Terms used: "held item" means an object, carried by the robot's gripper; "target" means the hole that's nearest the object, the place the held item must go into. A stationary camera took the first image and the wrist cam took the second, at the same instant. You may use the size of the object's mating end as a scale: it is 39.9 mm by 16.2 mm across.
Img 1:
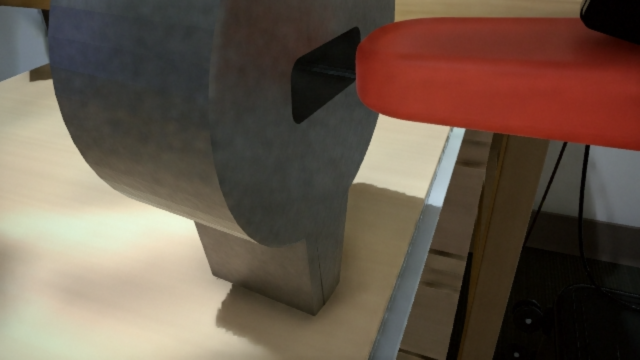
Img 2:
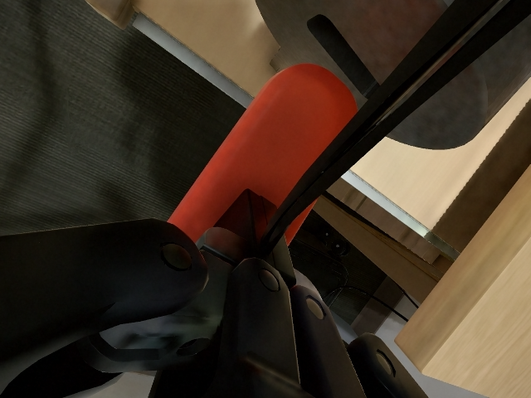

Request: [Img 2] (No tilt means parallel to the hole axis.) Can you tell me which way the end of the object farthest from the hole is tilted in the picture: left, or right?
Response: Right

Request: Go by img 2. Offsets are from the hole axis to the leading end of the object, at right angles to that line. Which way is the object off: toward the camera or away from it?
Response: Toward the camera, 5 mm.

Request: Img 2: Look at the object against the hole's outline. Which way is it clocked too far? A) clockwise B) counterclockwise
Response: B
